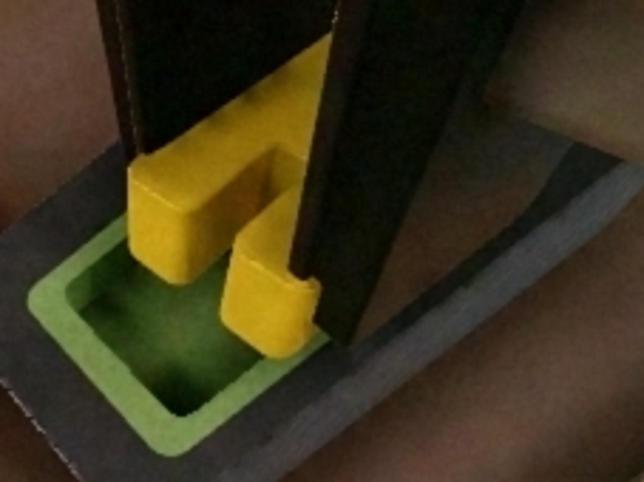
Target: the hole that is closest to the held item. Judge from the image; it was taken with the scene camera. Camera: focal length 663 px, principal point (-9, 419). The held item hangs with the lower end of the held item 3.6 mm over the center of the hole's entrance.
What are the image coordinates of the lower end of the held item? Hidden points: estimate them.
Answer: (298, 213)
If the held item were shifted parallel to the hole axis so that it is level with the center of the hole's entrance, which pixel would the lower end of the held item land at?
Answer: (294, 232)
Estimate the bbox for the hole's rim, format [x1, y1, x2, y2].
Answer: [56, 125, 419, 424]
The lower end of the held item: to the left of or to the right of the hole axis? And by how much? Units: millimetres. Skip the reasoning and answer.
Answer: right, 7.0 mm
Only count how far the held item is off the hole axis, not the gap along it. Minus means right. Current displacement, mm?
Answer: -7.0 mm
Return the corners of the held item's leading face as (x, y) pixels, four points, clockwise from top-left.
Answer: (120, 249), (313, 83), (489, 174), (279, 369)
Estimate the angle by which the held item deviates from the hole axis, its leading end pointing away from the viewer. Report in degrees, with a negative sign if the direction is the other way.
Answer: -5
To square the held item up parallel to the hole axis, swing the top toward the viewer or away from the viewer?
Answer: toward
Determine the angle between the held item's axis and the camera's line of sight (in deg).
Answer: 41°
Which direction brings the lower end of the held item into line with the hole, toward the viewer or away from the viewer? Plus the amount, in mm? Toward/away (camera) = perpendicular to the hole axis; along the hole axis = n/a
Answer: toward, 4.8 mm
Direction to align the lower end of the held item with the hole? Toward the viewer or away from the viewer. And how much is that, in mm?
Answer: toward, 4.8 mm
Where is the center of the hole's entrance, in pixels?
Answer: (224, 266)
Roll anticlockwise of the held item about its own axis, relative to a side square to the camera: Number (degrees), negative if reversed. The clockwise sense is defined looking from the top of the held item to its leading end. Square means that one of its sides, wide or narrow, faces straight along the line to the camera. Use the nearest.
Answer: -26
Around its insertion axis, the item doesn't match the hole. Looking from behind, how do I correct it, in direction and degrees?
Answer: Clockwise by 6°
